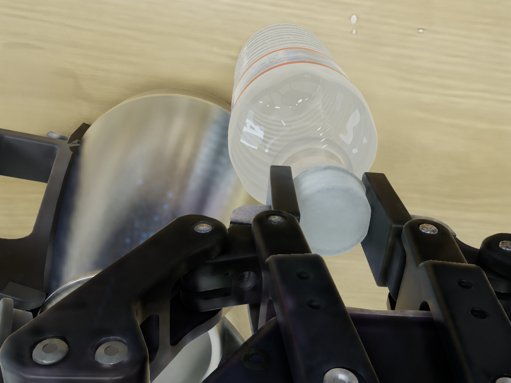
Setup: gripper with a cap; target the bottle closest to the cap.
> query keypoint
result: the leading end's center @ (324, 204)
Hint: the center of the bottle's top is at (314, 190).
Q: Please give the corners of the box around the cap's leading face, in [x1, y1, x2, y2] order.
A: [281, 165, 367, 241]
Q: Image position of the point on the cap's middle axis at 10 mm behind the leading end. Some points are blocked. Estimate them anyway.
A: (329, 219)
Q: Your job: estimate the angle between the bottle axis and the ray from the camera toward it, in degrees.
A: 27
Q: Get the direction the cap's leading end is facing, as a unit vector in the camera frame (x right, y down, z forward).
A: [-0.02, -0.44, 0.90]
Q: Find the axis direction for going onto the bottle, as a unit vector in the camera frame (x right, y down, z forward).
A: [-0.01, -0.44, 0.90]
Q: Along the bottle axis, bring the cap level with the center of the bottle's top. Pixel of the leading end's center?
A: (322, 196)
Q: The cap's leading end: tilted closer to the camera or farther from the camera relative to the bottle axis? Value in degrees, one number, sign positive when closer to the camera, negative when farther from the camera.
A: 0
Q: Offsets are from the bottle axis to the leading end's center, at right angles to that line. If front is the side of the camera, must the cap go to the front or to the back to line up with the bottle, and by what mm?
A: To the front, 3.0 mm.
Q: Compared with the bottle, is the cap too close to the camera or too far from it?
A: Too far
